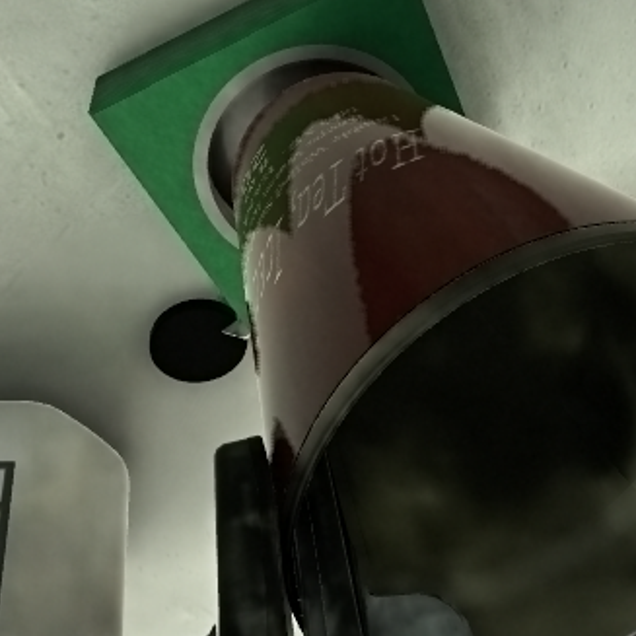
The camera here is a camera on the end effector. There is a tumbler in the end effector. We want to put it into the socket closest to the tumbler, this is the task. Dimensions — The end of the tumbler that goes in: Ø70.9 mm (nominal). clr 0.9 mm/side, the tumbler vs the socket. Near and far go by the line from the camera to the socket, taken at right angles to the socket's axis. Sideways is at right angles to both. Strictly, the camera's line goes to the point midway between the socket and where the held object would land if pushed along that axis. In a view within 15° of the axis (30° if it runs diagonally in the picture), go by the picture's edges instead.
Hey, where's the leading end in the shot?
(340, 179)

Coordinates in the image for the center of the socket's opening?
(318, 166)

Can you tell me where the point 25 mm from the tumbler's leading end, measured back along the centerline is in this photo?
(362, 208)

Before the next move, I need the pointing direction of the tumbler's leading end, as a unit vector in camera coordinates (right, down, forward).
[-0.32, -0.42, 0.85]

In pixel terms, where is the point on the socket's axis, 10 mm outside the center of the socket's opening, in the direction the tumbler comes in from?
(324, 178)

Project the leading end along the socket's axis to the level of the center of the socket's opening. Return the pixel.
(331, 161)

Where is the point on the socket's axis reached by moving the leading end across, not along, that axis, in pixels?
(327, 185)

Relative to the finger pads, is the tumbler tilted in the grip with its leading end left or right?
left

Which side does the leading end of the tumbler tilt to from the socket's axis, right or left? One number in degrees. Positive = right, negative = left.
-3.7

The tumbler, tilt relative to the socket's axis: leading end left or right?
left

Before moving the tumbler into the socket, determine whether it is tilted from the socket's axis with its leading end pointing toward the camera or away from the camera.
away
